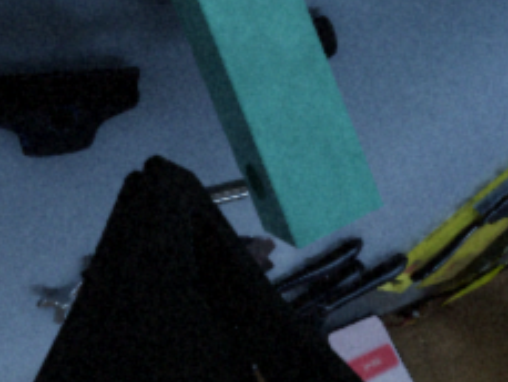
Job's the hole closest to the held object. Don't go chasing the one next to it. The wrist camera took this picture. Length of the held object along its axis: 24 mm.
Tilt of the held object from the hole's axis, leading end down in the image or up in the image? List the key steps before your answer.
Leading end at (246, 187)
10 mm back along its center line: (208, 196)
If it were straight, that would be at (210, 204)
The difference has a component of 8.3 px up in the image
At about 4.13 px/mm, that's 8.3 / 4.13 = 2.0 mm
Its back end leans asin(2.0 / 10) = 12° that way, so its leading end points down in the image
Final answer: Down
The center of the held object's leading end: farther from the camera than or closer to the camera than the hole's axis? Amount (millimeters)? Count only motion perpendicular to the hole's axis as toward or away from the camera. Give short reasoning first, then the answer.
Leading end at (246, 187), hole at (255, 181)
Gap along the axis ≈ 2.1 mm
Pushed straight in, it lands at (253, 184)
Its miss has a component of 2.3 px farther from the camera
Scale that way ≈ 1.09 px/mm
Offset = 2.3 / 1.09 = 2.1 mm
Final answer: 2.1 mm farther
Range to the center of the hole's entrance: 12.5 cm
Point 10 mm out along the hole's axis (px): (219, 198)
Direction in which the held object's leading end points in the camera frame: [0.96, -0.19, 0.19]
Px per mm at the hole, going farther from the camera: 1.1
